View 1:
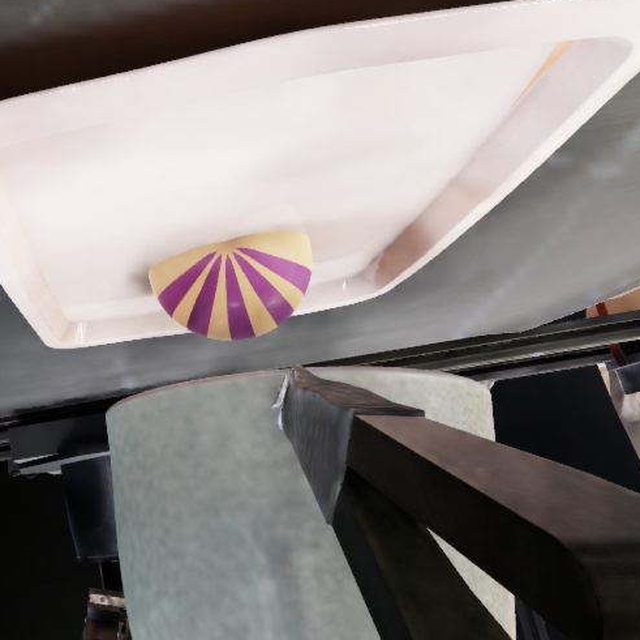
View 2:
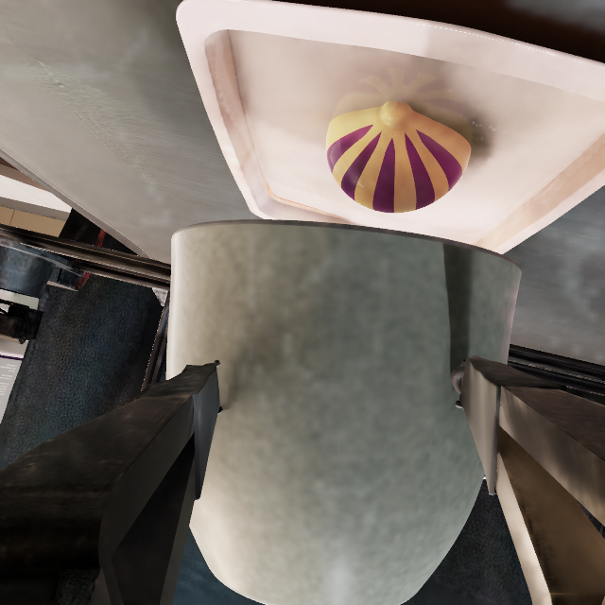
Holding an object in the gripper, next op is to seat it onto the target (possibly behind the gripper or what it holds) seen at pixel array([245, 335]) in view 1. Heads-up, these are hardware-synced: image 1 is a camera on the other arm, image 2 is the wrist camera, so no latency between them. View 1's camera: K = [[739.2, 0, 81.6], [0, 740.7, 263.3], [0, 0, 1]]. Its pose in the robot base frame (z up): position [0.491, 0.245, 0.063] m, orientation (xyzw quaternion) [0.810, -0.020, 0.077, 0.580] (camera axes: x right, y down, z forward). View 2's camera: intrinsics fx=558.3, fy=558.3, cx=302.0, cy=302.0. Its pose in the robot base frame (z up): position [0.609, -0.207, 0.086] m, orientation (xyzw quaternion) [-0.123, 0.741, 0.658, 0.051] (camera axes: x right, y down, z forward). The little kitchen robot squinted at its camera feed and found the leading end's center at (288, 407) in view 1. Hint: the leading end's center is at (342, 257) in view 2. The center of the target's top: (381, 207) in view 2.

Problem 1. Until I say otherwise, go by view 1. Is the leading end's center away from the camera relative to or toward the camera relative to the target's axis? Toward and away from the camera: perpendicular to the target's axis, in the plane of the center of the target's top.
away

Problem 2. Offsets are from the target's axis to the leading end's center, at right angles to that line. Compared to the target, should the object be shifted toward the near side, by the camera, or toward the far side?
Toward the near side, 10 mm.

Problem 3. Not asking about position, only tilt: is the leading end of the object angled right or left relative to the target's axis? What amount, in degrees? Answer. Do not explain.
right, 7°

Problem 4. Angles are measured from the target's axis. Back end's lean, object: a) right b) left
b

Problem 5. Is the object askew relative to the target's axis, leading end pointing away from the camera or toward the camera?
away

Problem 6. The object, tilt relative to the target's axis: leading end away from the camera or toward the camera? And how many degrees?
away, 5°

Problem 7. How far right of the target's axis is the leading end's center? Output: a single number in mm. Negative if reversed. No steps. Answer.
8

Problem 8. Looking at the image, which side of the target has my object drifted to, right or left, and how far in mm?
Right, 8 mm

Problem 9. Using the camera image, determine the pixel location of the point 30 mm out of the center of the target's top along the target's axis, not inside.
(265, 424)

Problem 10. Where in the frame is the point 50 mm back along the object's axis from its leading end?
(305, 565)

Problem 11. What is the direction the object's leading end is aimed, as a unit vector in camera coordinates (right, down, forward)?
[-0.01, -0.93, 0.37]

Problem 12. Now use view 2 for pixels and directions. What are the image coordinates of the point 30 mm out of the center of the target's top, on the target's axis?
(364, 280)

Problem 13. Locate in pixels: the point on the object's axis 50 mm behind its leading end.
(329, 393)

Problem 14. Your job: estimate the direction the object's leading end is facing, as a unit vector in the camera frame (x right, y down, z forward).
[0.10, -0.99, 0.07]

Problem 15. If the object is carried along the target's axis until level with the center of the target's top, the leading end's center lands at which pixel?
(357, 194)

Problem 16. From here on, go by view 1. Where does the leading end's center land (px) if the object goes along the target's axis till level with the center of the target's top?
(271, 336)

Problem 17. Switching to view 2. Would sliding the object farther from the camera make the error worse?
No

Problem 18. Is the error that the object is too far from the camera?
No

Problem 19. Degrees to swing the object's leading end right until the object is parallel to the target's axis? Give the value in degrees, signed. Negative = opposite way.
8

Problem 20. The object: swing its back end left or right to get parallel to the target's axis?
left
